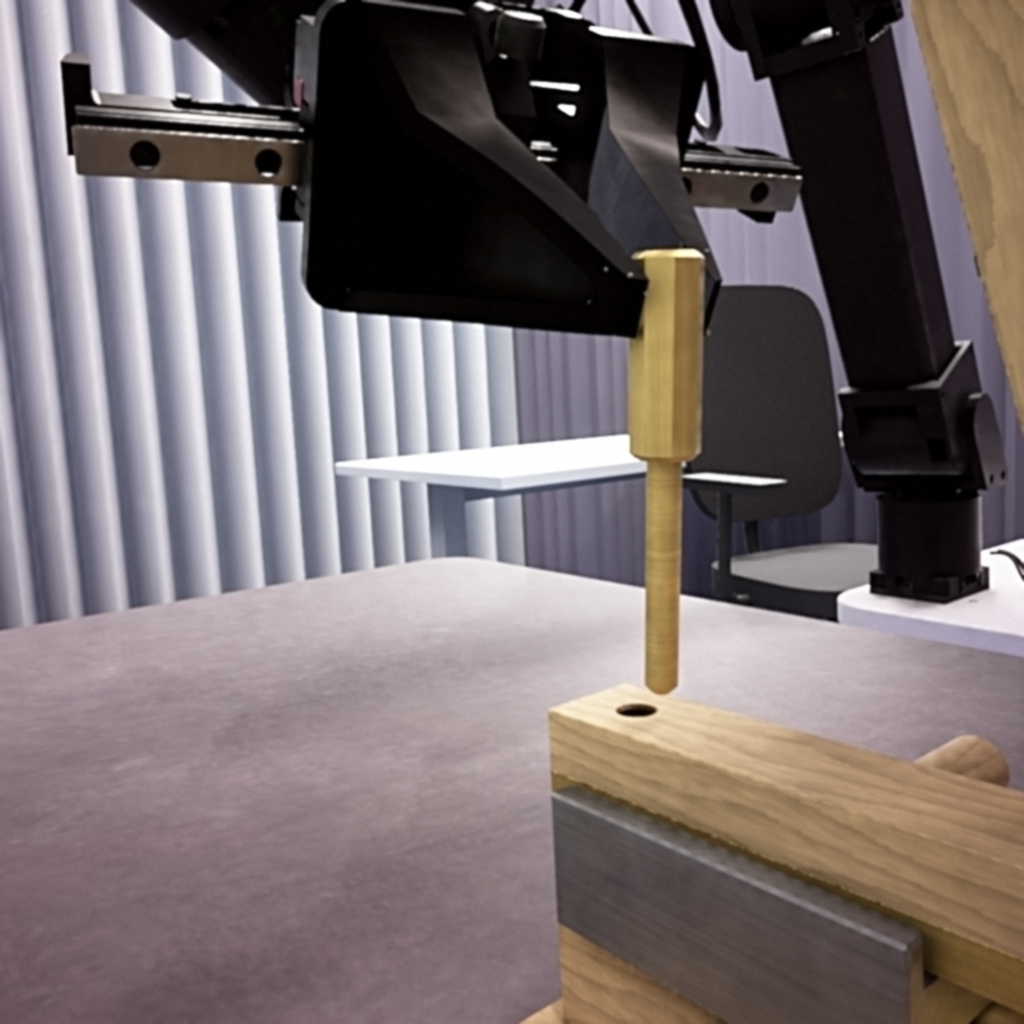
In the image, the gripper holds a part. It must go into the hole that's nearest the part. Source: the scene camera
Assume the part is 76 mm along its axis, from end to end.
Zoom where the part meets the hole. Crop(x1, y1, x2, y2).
crop(520, 510, 790, 780)
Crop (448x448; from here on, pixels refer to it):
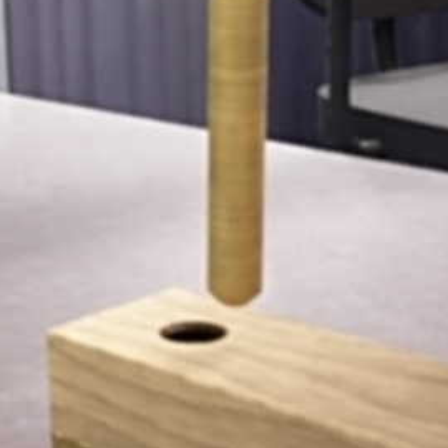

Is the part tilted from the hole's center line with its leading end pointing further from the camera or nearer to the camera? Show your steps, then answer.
If it were straight, the part would be seen about 72° from end-on
It's seen about 69° from end-on
Its rear end leans 72 - 69 = 3° nearer to the camera, so its leading end points further from the camera
So: Further

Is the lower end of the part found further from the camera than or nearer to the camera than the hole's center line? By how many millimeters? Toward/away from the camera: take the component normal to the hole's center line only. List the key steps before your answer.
Leading end at [234, 301], hole at [193, 332]
Gap along the axis ≈ 5.9 mm
Pushed straight in, it lands at [236, 354]
Its miss has a component of 22.3 px nearer to the camera
Scale that way ≈ 3.09 px/mm
Offset = 22.3 / 3.09 = 7.2 mm
So: Nearer, 7.2 mm

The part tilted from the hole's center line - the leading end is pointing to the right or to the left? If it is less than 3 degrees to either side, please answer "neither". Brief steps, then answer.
Leading end at [234, 301]
30 mm back along its center line: [238, 28]
If it were straight, that would be at [225, 26]
The difference has a component of 12.6 px to the right
At about 9.66 px/mm, that's 12.6 / 9.66 = 1.3 mm
Its rear end leans asin(1.3 / 30) = 2° that way, so its leading end points to the left
So: neither
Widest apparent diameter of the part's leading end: 56 px
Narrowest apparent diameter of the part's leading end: 21 px
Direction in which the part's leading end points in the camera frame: [0.02, 0.98, 0.19]
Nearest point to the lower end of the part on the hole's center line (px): [191, 281]
